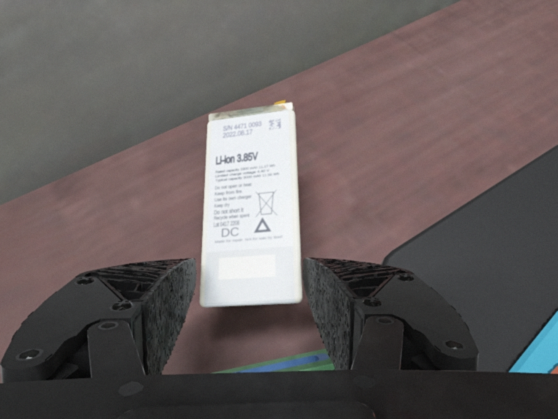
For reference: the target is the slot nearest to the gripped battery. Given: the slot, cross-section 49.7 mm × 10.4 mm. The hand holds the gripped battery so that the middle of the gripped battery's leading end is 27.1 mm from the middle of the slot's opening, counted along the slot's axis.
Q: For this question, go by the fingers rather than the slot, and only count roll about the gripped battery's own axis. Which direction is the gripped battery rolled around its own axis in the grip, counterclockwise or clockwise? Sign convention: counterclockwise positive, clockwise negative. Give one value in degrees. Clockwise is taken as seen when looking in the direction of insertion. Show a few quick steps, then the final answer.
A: Across its leading end, its midline runs from (200, 307) to (302, 303)
Square in the fingers, that would run from (196, 305) to (302, 304)
So it's rolled about 16° clockwise
Final answer: -16
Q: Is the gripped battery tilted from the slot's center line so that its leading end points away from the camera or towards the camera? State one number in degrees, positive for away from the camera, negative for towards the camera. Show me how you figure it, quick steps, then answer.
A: If it were straight, the gripped battery would be seen about 85° from end-on
It's seen about 96° from end-on
Its back end leans 96 - 85 = 11° away from the camera, so its leading end points towards the camera
Final answer: -11
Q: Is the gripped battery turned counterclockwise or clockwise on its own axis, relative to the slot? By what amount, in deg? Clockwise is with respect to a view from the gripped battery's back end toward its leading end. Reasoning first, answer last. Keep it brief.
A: Across its leading end, its midline runs from (200, 307) to (302, 303)
Matched to the slot, that would run from (196, 306) to (302, 304)
So it's rolled about 15° clockwise
Final answer: 15 deg clockwise
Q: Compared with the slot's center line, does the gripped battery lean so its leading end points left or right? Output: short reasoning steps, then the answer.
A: Leading end at (250, 305)
50 mm back along its center line: (250, 192)
If it were straight, that would be at (229, 188)
The difference has a component of 20.3 px right
At about 2.26 px/mm, that's 20.3 / 2.26 = 9.0 mm
Its back end leans asin(9.0 / 50) = 10° that way, so its leading end points left
Final answer: left
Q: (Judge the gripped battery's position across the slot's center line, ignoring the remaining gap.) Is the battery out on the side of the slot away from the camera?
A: No
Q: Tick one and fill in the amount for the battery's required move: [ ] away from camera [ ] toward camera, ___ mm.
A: Away from camera, 5.2 mm
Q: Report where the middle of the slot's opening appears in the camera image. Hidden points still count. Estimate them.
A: (260, 370)
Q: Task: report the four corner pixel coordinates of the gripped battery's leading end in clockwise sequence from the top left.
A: (198, 306), (301, 302), (303, 303), (202, 307)
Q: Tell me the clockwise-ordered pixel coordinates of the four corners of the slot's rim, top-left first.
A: (202, 379), (316, 354), (320, 360), (199, 386)
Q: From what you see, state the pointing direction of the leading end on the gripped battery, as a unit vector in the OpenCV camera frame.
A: [0.02, 0.94, -0.33]
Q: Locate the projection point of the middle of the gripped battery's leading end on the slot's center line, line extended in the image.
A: (249, 304)
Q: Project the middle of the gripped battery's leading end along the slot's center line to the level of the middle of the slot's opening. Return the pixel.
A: (261, 372)
